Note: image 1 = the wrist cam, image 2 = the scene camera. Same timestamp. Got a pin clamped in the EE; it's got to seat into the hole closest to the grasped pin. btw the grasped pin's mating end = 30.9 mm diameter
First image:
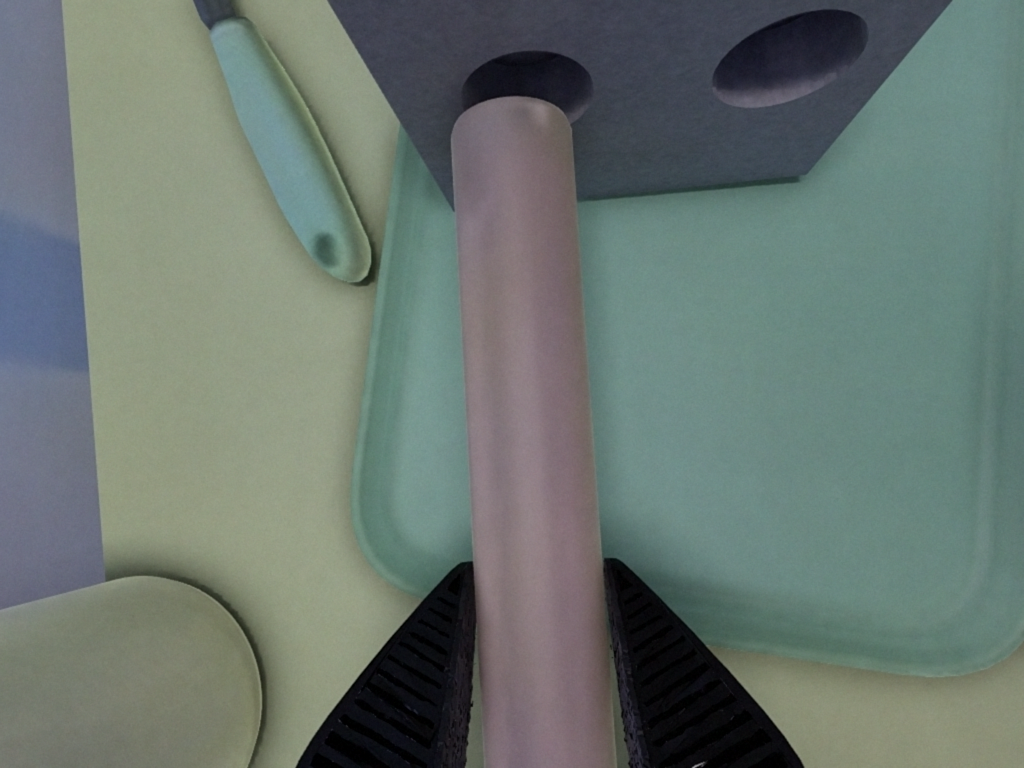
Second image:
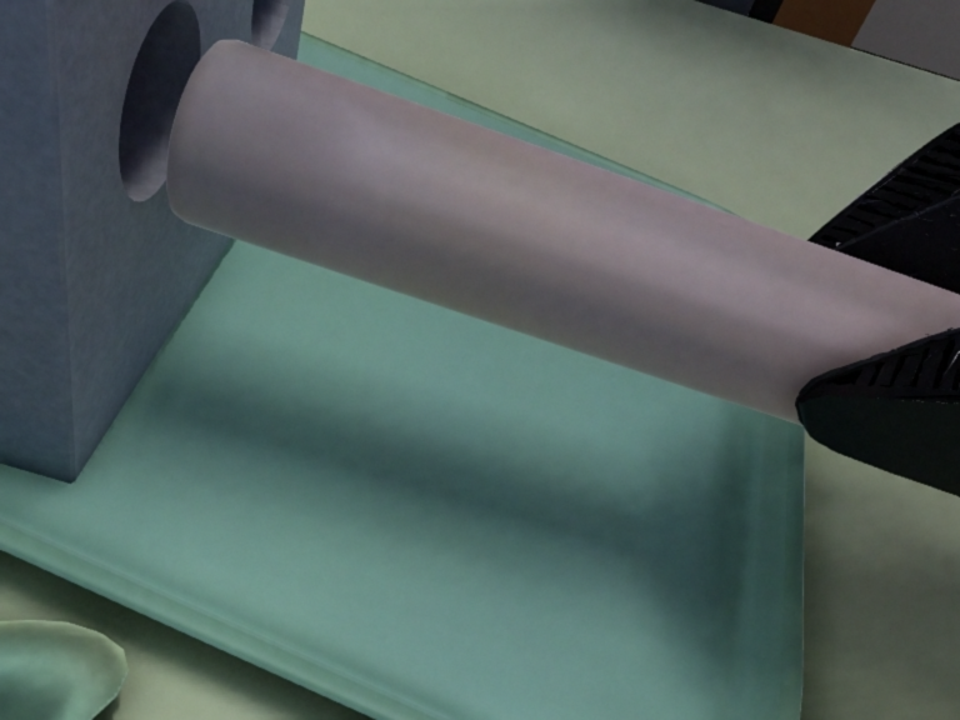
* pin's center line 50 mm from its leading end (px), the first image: (523, 324)
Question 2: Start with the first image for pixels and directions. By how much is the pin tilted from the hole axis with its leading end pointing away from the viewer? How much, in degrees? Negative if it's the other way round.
-1
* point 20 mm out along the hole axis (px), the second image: (278, 141)
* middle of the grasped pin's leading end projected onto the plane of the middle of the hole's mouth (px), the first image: (509, 100)
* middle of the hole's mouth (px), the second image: (162, 103)
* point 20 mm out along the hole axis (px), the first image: (531, 174)
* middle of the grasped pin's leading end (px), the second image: (196, 127)
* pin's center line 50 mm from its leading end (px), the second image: (485, 226)
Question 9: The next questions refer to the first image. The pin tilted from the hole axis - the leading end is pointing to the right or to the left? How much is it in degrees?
left, 1°
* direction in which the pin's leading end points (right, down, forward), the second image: [-0.95, -0.31, -0.09]
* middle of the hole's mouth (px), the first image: (527, 99)
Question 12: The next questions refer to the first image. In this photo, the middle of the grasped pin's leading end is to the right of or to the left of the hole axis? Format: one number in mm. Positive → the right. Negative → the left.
-4
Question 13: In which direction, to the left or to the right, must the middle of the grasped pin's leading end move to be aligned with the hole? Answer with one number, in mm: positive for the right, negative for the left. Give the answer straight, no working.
4
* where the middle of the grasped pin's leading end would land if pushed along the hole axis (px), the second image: (151, 113)
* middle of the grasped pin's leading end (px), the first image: (510, 128)
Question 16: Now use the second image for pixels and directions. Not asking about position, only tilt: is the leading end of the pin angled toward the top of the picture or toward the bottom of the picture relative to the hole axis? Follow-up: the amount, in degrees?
up, 1°
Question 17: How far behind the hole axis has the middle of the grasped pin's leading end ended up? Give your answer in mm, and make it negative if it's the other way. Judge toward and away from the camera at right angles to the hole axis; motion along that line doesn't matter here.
-4
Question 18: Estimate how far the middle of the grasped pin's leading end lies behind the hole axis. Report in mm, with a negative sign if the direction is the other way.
-4
